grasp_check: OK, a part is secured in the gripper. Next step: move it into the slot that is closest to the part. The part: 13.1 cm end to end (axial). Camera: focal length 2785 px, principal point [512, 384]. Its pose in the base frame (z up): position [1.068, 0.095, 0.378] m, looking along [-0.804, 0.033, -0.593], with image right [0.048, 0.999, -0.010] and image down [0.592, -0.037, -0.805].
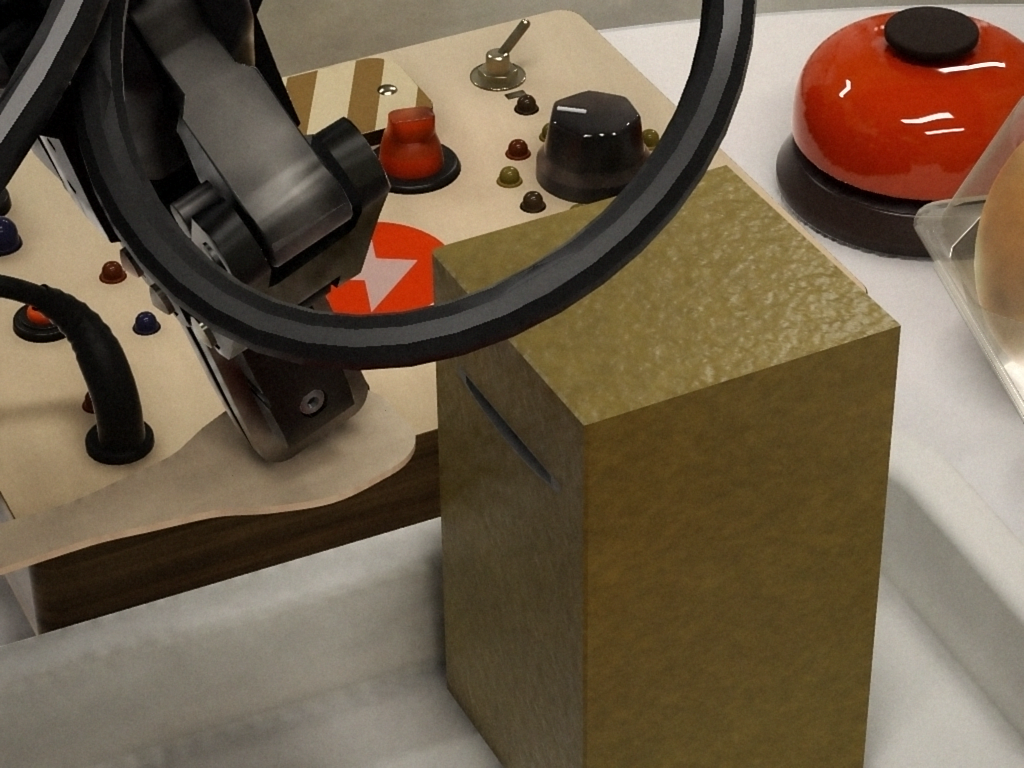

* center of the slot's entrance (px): [507, 432]
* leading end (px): [399, 416]
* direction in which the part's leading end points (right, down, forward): [0.86, -0.27, 0.42]
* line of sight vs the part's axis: 67 degrees
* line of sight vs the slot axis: 69 degrees
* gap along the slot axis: 16 mm
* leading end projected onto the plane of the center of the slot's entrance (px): [484, 390]
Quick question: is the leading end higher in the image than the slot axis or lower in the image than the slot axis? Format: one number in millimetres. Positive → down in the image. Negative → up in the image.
-8
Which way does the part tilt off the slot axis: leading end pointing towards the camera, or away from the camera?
away
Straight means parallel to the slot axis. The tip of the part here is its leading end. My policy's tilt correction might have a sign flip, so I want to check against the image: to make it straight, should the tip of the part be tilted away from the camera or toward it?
The tip should be tilted toward the camera.
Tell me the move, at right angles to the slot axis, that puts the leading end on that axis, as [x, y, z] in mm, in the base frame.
[8.0, 3.6, -3.2]
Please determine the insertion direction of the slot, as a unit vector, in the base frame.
[-0.41, 0.91, 0.00]
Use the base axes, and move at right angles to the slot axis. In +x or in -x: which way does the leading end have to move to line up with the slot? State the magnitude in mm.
+x, 8 mm
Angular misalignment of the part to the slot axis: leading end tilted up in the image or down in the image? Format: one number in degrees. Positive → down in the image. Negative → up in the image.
-1
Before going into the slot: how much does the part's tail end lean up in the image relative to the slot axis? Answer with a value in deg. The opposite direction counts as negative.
-1
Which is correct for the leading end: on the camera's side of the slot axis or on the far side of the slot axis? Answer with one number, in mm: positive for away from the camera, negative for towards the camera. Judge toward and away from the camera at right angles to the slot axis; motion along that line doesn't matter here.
+5
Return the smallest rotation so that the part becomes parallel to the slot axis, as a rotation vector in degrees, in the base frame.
[2, 1, -4]
